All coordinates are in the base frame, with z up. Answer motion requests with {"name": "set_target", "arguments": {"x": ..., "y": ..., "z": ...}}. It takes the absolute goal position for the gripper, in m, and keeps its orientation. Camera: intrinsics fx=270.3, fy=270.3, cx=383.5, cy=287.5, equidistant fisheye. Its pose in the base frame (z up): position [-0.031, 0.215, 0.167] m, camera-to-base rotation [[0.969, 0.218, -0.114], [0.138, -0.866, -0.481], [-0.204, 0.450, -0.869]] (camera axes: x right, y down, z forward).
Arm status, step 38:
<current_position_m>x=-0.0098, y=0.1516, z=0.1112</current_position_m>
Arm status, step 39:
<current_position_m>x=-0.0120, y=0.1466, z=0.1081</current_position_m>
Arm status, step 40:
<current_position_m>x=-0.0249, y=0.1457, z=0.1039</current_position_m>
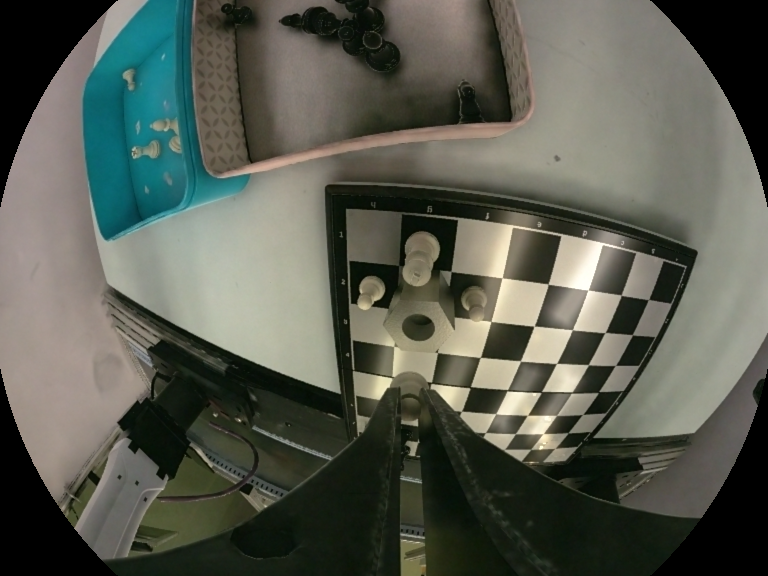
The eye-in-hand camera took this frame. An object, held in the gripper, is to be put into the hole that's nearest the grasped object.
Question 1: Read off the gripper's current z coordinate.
0.1039
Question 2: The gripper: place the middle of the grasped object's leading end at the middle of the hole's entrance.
{"name": "set_target", "arguments": {"x": -0.0260, "y": 0.1504, "z": 0.0673}}
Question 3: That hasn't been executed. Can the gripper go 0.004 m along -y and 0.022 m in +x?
{"name": "set_target", "arguments": {"x": -0.0029, "y": 0.1417, "z": 0.1039}}
